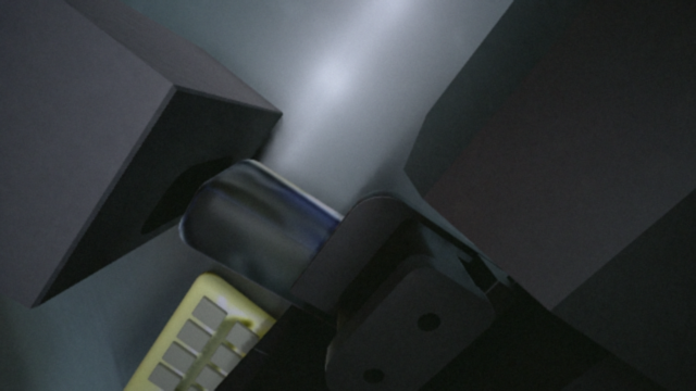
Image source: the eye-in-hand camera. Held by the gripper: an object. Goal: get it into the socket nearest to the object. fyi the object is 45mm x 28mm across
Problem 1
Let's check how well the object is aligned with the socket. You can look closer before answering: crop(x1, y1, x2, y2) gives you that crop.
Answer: crop(90, 50, 360, 320)
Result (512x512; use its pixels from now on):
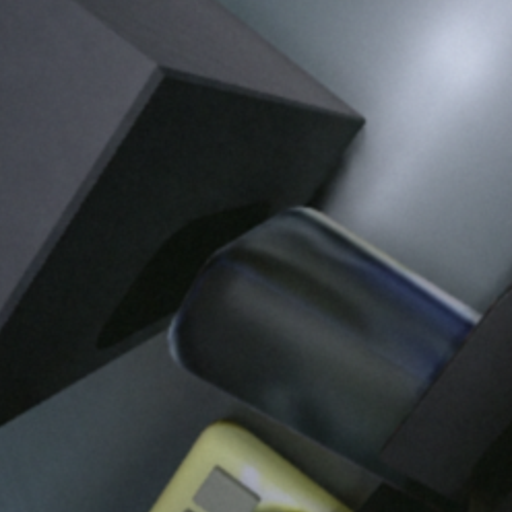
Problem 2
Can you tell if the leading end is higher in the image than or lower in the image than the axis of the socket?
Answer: Higher
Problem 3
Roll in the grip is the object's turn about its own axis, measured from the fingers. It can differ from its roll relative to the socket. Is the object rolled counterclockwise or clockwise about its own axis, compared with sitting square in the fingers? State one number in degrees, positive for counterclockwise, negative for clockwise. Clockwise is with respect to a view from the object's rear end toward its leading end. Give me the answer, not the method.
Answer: 0
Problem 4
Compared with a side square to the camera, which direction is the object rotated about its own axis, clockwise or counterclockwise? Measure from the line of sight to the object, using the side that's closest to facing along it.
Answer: Counterclockwise
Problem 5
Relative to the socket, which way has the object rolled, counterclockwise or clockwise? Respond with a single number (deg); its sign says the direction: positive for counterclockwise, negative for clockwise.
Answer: +7
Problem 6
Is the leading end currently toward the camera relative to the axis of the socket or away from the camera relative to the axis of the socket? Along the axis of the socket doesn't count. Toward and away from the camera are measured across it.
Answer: Away
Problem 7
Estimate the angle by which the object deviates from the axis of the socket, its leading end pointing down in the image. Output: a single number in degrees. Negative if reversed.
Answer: +4
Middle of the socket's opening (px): (197, 264)
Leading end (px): (229, 263)
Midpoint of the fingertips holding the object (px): (491, 380)
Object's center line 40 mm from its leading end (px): (396, 363)
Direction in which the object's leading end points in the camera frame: [-0.82, -0.54, -0.18]
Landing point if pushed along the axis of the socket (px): (213, 252)
